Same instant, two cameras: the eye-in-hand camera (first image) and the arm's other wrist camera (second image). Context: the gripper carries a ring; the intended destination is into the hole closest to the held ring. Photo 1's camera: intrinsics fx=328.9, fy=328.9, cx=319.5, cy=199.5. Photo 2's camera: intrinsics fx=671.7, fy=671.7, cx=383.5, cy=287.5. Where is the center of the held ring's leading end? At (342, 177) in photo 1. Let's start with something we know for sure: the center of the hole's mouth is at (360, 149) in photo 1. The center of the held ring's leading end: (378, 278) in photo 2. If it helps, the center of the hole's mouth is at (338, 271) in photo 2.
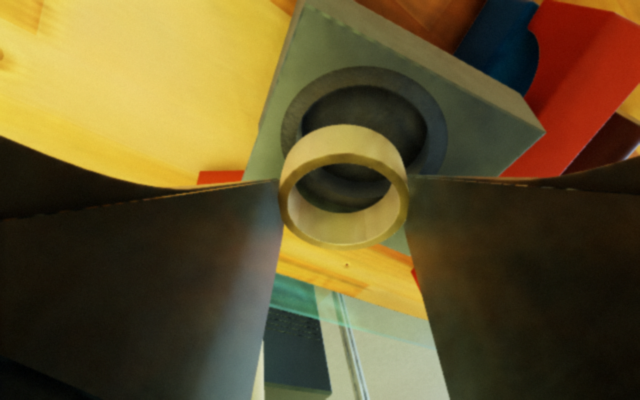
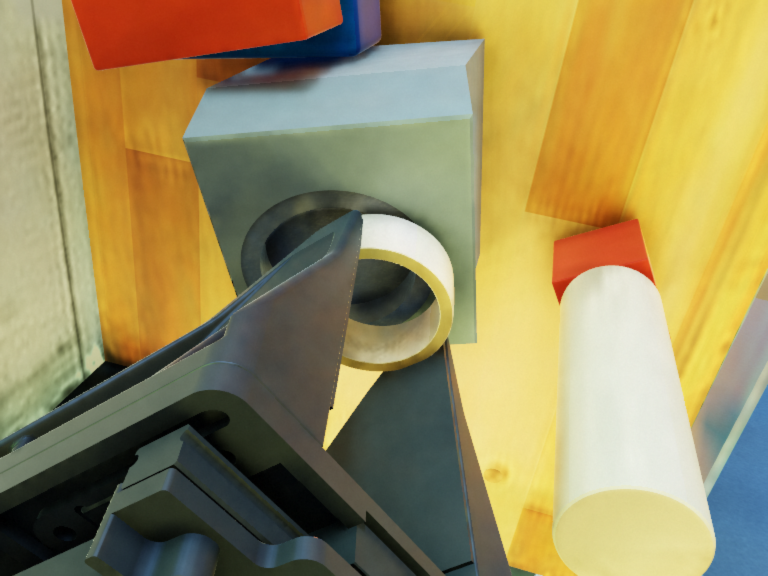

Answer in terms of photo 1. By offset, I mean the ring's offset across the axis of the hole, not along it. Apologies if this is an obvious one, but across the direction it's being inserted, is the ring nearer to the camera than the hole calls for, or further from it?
further
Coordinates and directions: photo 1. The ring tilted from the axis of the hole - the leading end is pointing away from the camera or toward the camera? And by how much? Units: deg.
away, 1°
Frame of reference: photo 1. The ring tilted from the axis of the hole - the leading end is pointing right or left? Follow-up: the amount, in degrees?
left, 6°
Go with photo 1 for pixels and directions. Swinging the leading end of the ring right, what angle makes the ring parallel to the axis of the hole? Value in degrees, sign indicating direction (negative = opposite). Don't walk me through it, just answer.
6
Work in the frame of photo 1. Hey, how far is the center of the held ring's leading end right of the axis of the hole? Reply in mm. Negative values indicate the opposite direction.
-4.5
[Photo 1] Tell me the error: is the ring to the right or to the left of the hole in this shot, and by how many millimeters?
To the left, 4.5 millimeters
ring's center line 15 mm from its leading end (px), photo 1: (343, 208)
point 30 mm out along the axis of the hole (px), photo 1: (353, 215)
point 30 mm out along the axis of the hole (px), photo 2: (328, 354)
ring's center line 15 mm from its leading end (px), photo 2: (372, 314)
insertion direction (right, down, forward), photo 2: [0.03, -0.67, 0.74]
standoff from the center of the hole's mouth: 3.0 mm
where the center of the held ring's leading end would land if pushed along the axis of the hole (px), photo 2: (378, 270)
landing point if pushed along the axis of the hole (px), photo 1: (343, 172)
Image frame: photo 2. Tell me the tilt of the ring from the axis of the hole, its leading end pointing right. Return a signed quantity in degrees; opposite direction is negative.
4
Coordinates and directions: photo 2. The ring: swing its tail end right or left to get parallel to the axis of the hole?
right
